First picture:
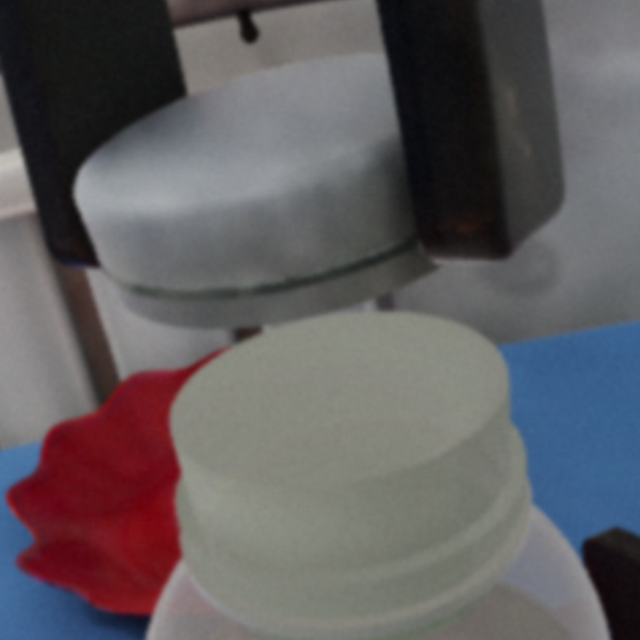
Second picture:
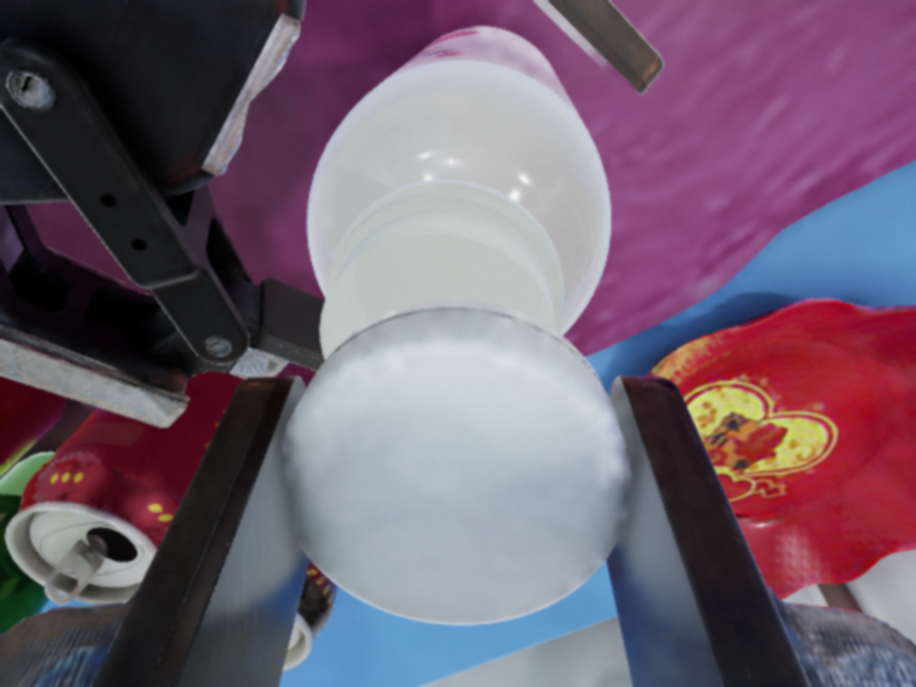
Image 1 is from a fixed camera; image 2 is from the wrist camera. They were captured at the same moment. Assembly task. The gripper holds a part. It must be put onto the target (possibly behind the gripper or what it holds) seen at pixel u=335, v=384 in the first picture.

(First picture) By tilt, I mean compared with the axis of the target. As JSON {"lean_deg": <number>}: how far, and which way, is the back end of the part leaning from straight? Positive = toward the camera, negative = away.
{"lean_deg": 6}
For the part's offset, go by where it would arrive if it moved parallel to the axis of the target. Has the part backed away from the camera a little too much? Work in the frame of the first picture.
Yes
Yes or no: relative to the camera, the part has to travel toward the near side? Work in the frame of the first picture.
Yes
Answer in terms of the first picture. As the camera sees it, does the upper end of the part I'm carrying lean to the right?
No
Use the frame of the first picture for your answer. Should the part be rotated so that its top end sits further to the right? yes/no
yes
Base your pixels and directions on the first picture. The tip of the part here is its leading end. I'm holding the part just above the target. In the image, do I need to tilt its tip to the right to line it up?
No
